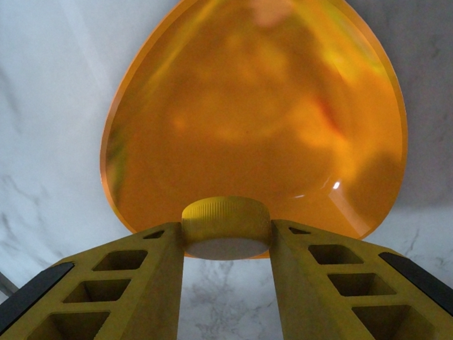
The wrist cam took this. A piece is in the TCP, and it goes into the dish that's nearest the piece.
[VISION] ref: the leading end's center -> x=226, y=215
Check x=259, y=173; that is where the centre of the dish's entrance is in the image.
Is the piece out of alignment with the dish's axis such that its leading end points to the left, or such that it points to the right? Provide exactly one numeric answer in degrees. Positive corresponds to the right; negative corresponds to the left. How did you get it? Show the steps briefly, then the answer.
Leading end at x=226, y=215
10 mm back along its center line: x=227, y=243
If it were straight, that would be at x=226, y=237
The difference has a component of 0.9 px to the left
At about 3.08 px/mm, that's 0.9 / 3.08 = 0.3 mm
Its rear end leans asin(0.3 / 10) = 2° that way, so its leading end points to the right
Final answer: 2
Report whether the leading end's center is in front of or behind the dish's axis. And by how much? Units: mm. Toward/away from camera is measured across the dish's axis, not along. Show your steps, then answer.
Leading end at x=226, y=215, dish at x=259, y=173
Gap along the axis ≈ 7.8 mm
Pushed straight in, it lands at x=225, y=200
Its miss has a component of 23.5 px away from the viewer
Scale that way ≈ 2.18 px/mm
Offset = 23.5 / 2.18 = 10.8 mm
Final answer: 10.8 mm behind
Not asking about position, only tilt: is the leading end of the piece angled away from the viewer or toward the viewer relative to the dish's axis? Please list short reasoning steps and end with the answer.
Leading end at x=226, y=215
10 mm back along its center line: x=227, y=243
If it were straight, that would be at x=226, y=237
The difference has a component of 8.2 px away from the viewer
At about 2.1 px/mm, that's 8.2 / 2.1 = 3.9 mm
Its rear end leans asin(3.9 / 10) = 23° that way, so its leading end points toward the viewer
Final answer: toward
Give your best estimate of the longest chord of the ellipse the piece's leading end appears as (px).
87
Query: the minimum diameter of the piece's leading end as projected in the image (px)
35
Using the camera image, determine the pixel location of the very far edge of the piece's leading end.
x=230, y=230
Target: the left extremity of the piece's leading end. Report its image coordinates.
x=183, y=218
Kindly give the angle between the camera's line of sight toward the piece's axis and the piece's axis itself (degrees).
67
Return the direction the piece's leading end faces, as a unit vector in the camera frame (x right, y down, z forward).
[-0.03, -0.84, 0.54]
